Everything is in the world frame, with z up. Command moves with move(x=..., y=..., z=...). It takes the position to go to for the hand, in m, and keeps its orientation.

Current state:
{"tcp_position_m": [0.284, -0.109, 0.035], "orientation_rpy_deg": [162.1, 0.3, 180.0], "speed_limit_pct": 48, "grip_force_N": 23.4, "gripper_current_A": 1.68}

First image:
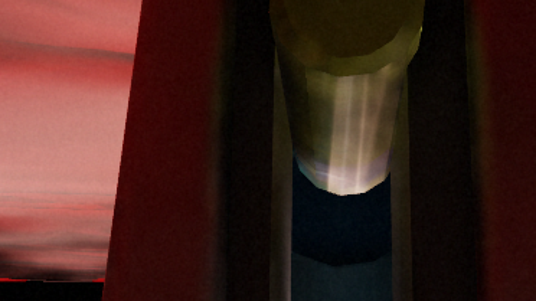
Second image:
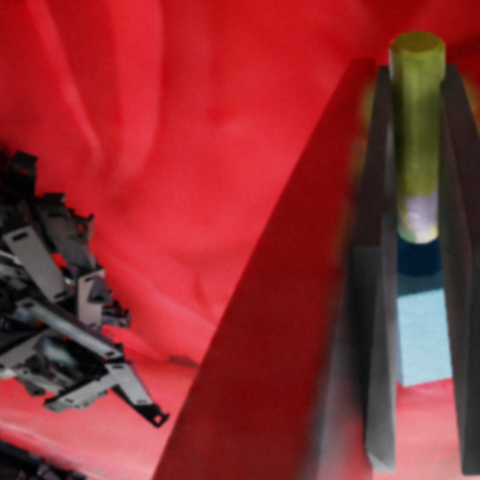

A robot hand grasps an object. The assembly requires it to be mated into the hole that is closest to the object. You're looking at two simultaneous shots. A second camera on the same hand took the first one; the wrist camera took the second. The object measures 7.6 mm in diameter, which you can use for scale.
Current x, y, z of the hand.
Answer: [0.284, -0.109, 0.035]

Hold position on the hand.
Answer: move(x=0.284, y=-0.109, z=0.035)
